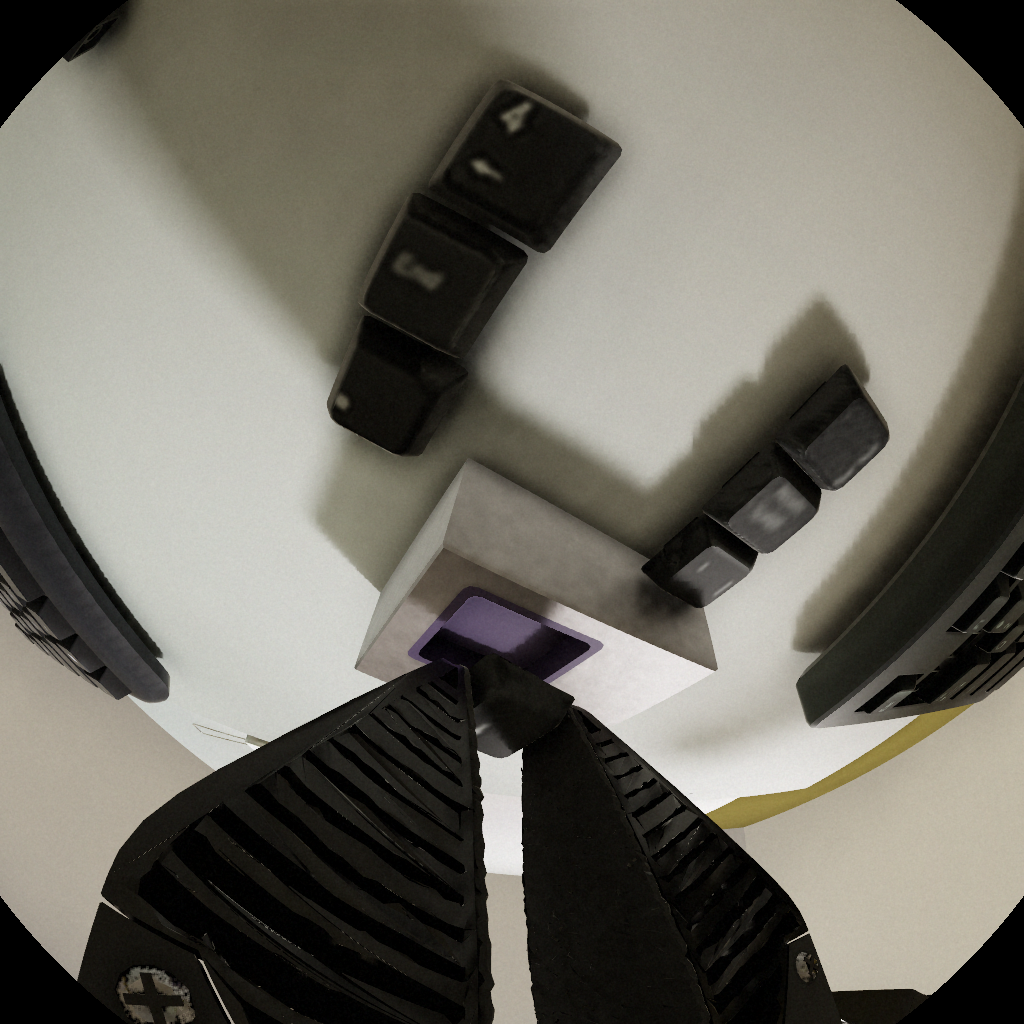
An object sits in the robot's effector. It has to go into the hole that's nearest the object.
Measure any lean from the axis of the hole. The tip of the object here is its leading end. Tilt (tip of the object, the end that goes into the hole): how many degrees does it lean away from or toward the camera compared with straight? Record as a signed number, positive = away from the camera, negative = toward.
12°

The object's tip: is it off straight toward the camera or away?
Away, by 12°.

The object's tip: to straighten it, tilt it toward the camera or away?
Toward, by 12°.

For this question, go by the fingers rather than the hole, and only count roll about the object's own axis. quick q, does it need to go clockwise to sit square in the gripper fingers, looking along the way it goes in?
no

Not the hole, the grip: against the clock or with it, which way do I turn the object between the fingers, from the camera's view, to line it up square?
against

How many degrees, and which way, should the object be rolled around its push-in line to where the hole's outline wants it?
9° counterclockwise.

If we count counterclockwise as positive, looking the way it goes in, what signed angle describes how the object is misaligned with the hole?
-9°

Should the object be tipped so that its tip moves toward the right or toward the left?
Its tip should move toward the right.

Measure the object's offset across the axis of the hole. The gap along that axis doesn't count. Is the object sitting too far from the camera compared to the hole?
No
